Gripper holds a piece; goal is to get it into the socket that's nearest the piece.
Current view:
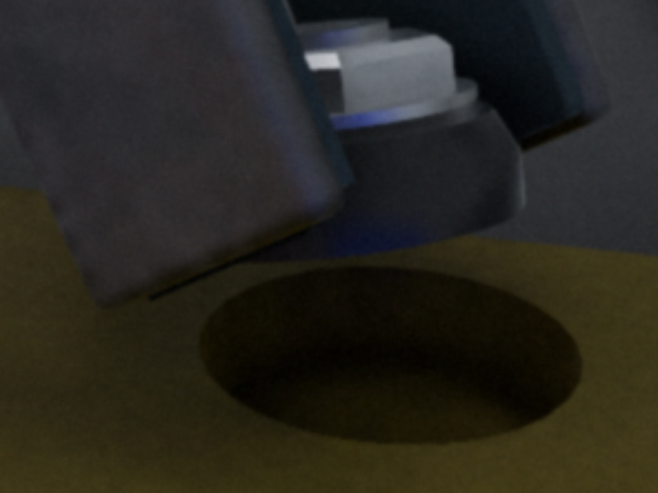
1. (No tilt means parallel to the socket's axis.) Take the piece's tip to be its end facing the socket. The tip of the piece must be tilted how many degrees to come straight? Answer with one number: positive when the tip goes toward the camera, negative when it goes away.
-13°

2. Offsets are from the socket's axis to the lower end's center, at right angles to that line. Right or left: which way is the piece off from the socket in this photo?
It's off to the left.

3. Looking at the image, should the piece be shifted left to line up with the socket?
No

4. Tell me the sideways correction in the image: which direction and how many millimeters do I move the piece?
Right, 5.0 mm

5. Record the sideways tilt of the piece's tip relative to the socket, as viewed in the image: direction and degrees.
Right, 9°
